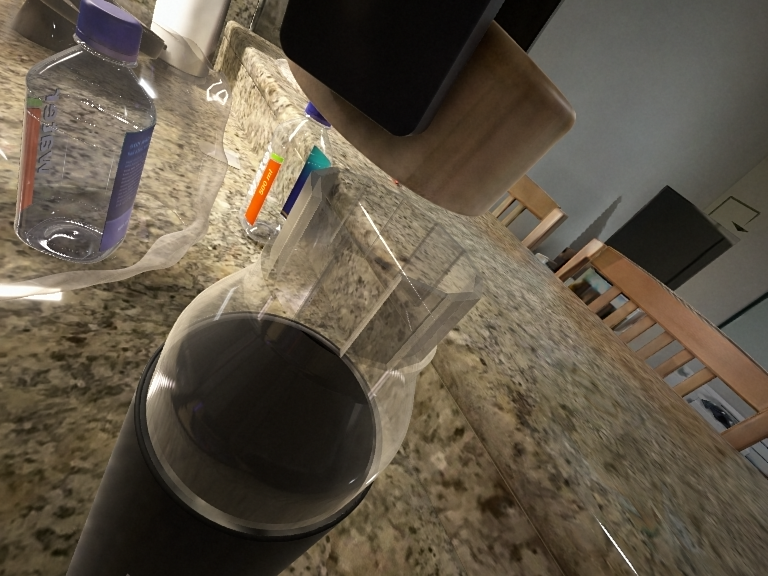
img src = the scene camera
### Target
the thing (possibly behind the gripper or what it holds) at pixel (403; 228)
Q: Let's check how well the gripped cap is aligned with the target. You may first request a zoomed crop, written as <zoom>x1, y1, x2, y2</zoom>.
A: <zoom>170, 0, 560, 390</zoom>
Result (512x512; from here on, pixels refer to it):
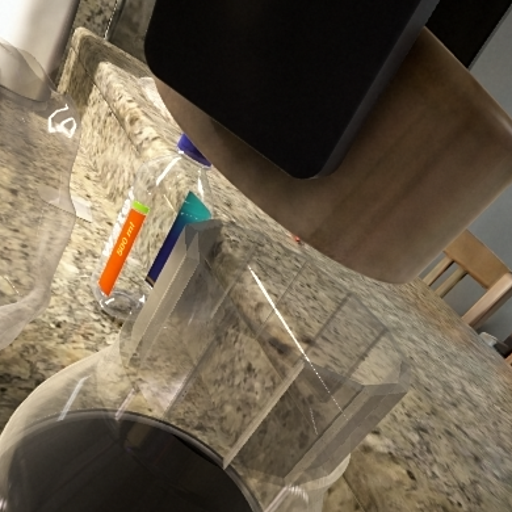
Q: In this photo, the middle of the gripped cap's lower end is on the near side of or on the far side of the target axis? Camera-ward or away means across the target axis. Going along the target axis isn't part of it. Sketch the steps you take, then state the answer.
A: Lower end at (298, 173), target at (305, 299)
Gap along the axis ≈ 14.0 mm
Pushed straight on, it lands at (253, 246)
Its miss has a component of 13.0 px to the far side
Scale that way ≈ 1.86 px/mm
Offset = 13.0 / 1.86 = 7.0 mm
Answer: Far side
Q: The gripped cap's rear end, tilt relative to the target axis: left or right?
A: Right
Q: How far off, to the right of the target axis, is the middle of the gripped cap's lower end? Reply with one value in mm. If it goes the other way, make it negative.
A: -12.0
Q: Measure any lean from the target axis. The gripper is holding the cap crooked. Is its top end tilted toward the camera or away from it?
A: toward
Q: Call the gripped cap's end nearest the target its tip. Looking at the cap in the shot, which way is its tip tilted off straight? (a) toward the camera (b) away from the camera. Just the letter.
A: b
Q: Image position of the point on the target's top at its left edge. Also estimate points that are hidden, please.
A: (191, 220)
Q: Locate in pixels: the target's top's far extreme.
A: (318, 266)
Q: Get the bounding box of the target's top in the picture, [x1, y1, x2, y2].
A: [184, 219, 411, 394]
